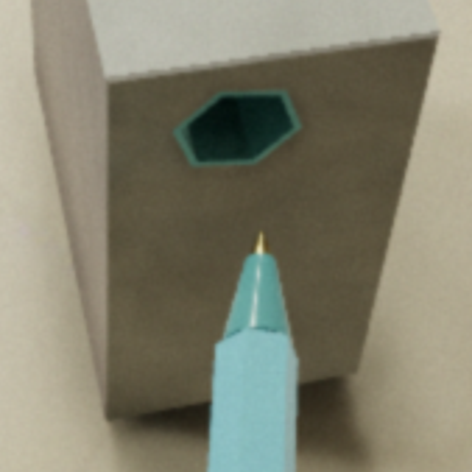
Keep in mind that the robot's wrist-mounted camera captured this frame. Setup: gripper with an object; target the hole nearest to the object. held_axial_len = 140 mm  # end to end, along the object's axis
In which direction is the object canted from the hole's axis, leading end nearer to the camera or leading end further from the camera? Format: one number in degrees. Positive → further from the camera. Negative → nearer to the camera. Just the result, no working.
+7

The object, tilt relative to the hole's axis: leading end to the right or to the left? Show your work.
Leading end at (261, 233)
20 mm back along its center line: (254, 406)
If it were straight, that would be at (311, 410)
The difference has a component of 53.9 px to the left
At about 10.85 px/mm, that's 53.9 / 10.85 = 5.0 mm
Its back end leans asin(5.0 / 20) = 14° that way, so its leading end points to the right
Answer: right

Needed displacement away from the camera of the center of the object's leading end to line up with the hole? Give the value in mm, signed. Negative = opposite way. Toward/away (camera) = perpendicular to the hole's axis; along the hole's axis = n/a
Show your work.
Leading end at (261, 233), hole at (238, 129)
Gap along the axis ≈ 16.5 mm
Pushed straight in, it lands at (225, 104)
Its miss has a component of 27.0 px nearer to the camera
Scale that way ≈ 5.42 px/mm
Offset = 27.0 / 5.42 = 5.0 mm
Answer: +5.0
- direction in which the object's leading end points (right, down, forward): [-0.01, -0.74, 0.68]
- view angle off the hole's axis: 55°
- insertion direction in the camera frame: [-0.27, -0.77, 0.58]
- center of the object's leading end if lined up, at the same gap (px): (274, 256)
